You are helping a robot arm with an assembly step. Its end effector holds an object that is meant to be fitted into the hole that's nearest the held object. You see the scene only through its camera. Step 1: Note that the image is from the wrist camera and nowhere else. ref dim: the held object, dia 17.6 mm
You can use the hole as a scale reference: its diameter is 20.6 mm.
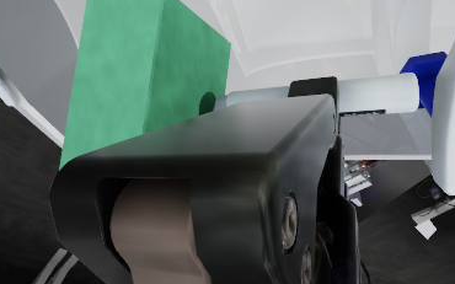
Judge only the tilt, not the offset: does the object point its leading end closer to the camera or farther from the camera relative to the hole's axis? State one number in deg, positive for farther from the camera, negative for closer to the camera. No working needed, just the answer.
2.6

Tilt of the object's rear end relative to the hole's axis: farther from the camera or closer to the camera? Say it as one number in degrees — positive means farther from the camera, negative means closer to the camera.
-2.6

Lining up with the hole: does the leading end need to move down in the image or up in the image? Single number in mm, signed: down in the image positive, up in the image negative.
0.4

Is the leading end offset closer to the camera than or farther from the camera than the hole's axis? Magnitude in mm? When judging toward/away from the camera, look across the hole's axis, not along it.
closer, 2.4 mm

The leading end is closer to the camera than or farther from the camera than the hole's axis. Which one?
closer

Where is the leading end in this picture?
[213, 109]

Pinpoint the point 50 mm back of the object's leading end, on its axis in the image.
[301, 102]

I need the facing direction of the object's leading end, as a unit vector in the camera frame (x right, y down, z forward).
[-0.95, 0.07, 0.29]

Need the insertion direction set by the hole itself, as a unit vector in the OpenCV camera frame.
[-0.96, -0.09, 0.25]

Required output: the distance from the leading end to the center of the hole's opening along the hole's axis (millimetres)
4.2 mm

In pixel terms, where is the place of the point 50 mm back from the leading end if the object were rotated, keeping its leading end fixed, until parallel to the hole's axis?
[302, 118]

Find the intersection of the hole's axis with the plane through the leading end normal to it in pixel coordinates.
[215, 110]

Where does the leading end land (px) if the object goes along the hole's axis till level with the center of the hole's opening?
[206, 108]
